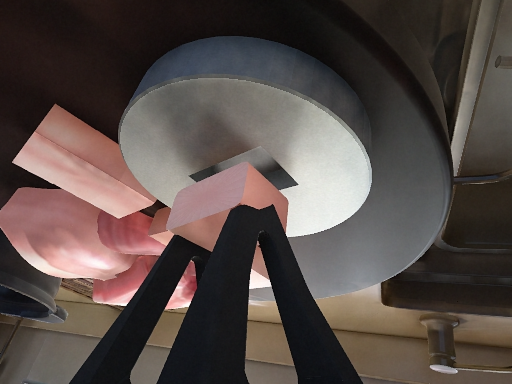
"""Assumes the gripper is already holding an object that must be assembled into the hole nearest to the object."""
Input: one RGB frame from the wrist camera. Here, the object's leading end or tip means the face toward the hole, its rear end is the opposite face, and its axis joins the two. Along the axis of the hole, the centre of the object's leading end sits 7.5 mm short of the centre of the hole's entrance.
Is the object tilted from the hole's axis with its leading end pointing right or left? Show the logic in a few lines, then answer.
Leading end at (231, 192)
10 mm back along its center line: (226, 214)
If it were straight, that would be at (225, 214)
The difference has a component of 1.1 px right
At about 2.63 px/mm, that's 1.1 / 2.63 = 0.4 mm
Its rear end leans asin(0.4 / 10) = 2° that way, so its leading end points left
So: Left

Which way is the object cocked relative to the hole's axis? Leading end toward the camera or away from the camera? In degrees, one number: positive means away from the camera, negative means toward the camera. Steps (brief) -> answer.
If it were straight, the object would be seen about 58° from end-on
It's seen about 56° from end-on
Its rear end leans 58 - 56 = 2° toward the camera, so its leading end points away from the camera
So: 2
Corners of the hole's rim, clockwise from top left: (186, 174), (261, 145), (299, 184), (226, 205)
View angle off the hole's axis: 55 degrees
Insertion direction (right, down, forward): [0.17, -0.82, 0.55]
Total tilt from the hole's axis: 3 degrees
